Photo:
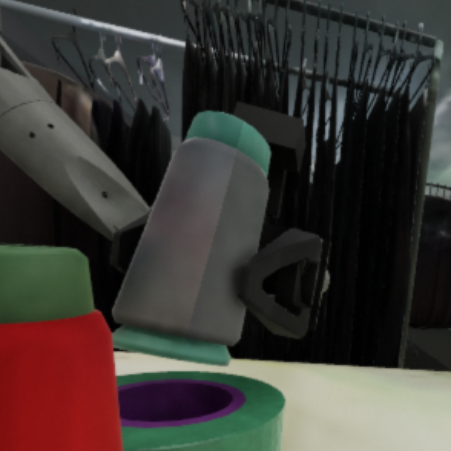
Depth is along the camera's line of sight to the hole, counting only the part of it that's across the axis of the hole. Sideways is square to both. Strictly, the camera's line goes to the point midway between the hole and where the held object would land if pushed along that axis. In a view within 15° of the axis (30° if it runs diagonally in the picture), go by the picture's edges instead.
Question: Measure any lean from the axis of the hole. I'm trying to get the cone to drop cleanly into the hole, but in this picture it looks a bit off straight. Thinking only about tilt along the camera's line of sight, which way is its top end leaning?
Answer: Away from the camera

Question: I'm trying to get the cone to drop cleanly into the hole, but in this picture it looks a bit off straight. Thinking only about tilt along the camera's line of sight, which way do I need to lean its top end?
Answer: Toward the camera

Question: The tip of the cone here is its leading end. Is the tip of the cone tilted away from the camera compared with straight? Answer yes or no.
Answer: no

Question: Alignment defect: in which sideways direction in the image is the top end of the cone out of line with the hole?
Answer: Right

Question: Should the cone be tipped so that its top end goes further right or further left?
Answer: left

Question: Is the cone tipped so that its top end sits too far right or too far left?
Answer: right
